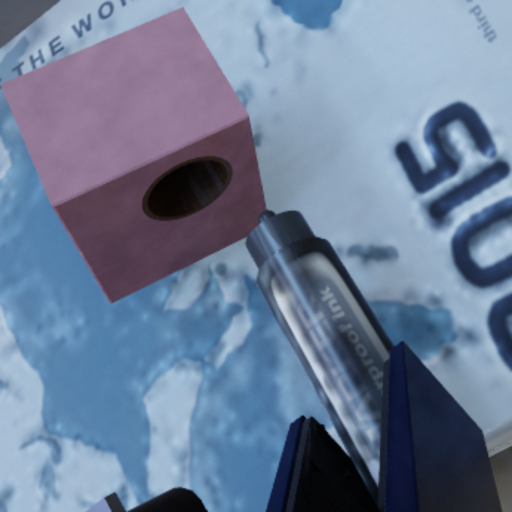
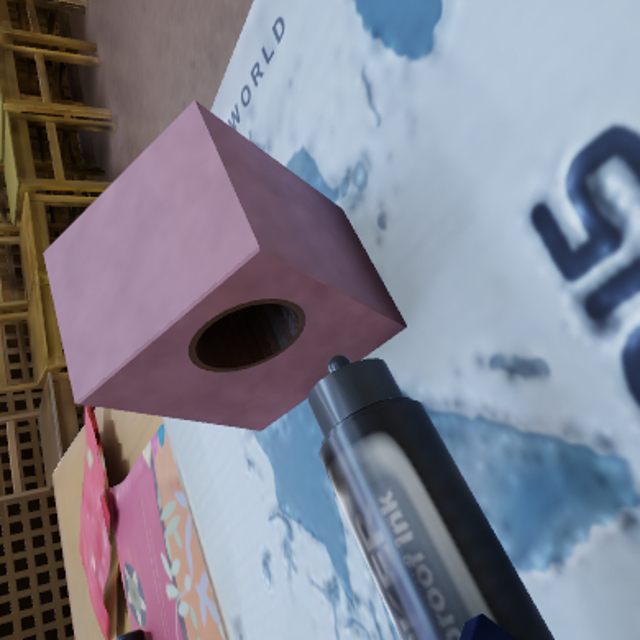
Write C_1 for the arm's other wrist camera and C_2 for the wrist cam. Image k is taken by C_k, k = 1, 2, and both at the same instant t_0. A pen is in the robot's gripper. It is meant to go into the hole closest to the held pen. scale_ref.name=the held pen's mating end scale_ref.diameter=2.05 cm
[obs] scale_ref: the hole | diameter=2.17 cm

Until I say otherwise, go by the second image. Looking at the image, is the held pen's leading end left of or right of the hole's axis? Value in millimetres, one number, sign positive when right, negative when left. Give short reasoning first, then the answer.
Leading end at x=334, y=356, hole at x=248, y=337
Gap along the axis ≈ 13.7 mm
Pushed straight in, it lands at x=308, y=300
Its miss has a component of 69.4 px right
Scale that way ≈ 5.03 px/mm
Offset = 69.4 / 5.03 = 13.8 mm
=> 13.8
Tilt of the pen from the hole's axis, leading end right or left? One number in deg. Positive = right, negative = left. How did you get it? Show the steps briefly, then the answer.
Leading end at x=334, y=356
30 mm back along its center line: x=408, y=504
If it were straight, that would be at x=403, y=505
The difference has a component of 5.5 px right
At about 6.04 px/mm, that's 5.5 / 6.04 = 0.9 mm
Its rear end leans asin(0.9 / 30) = 2° that way, so its leading end points left
=> -2
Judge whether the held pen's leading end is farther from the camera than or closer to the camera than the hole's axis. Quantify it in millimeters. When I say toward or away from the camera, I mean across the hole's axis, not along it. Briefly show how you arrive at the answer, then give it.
The second image: leading end at x=334, y=356, hole at x=248, y=337
The first image: leading end at x=263, y=211, hole at x=188, y=189
Let g be the gap along the axis, d the offset away from the second image's camera, and s the offset to the right in the second image
s ≈ 13.8 mm
In the second image it looks 9.1 mm out along the axis: 0.86 g + 0.51 d - 0.03 s = 9.1
In the first image it looks 13.9 mm across the axis (right is positive): -0.54 d + 0.84 s = 13.9
Solving: g = 13.6 mm, d = -4.3 mm
=> 4.3 mm closer
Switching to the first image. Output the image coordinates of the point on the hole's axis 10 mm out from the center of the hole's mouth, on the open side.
x=204, y=220
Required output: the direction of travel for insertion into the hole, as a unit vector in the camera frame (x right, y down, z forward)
[-0.46, -0.72, 0.52]
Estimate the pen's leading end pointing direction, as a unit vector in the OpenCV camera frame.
[-0.47, -0.74, 0.48]
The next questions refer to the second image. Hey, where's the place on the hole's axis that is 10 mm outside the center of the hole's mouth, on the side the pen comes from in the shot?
x=264, y=378
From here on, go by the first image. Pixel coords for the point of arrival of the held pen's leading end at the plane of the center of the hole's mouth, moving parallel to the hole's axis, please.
x=239, y=171
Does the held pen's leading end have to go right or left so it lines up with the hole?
left
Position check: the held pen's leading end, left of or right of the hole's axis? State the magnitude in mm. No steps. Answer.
13.7 mm right
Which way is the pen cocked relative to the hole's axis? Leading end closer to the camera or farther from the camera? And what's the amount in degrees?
2° closer
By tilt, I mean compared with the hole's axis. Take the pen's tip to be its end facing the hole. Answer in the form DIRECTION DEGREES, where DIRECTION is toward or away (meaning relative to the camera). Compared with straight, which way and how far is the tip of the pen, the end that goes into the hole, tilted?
toward 2
